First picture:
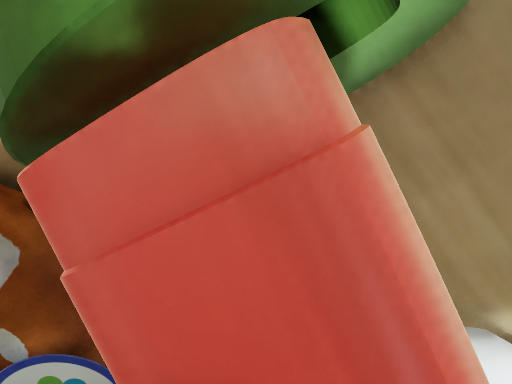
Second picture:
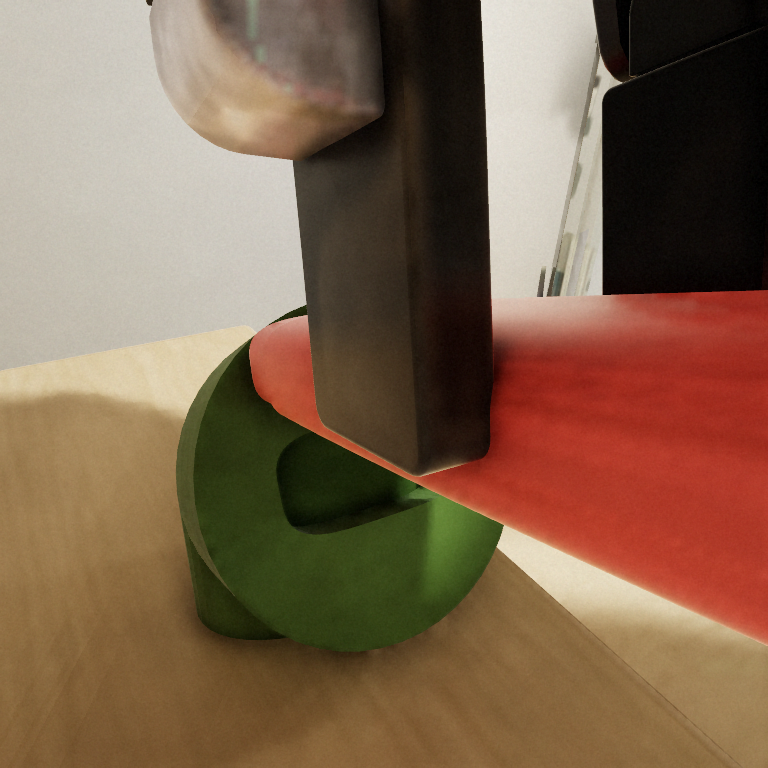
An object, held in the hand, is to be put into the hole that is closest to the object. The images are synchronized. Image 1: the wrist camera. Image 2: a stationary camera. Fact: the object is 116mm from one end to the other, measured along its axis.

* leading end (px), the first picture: (154, 100)
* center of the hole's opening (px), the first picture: (261, 73)
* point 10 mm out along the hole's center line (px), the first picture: (287, 130)
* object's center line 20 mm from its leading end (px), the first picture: (230, 250)
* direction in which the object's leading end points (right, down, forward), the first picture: [-0.45, -0.89, -0.06]
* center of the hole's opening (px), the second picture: (376, 466)
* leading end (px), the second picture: (345, 353)
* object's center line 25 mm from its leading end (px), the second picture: (402, 362)
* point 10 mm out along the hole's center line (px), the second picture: (398, 467)
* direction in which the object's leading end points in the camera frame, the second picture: [-0.46, -0.12, 0.88]
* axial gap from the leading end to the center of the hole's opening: 5.3 mm
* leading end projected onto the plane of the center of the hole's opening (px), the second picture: (335, 357)
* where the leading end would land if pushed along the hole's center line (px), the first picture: (138, 61)
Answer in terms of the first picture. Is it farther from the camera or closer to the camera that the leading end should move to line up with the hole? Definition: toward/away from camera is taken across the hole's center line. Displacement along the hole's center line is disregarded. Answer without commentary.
farther
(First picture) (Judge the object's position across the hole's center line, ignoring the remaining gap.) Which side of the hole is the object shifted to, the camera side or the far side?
The camera side, 21.4 mm.
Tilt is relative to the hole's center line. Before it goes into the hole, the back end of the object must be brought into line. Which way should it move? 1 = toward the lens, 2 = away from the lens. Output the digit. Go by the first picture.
1
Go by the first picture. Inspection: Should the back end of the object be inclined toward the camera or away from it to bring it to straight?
The back end should be inclined 12.5° toward the camera.
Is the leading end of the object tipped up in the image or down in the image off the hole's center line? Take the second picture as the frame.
up
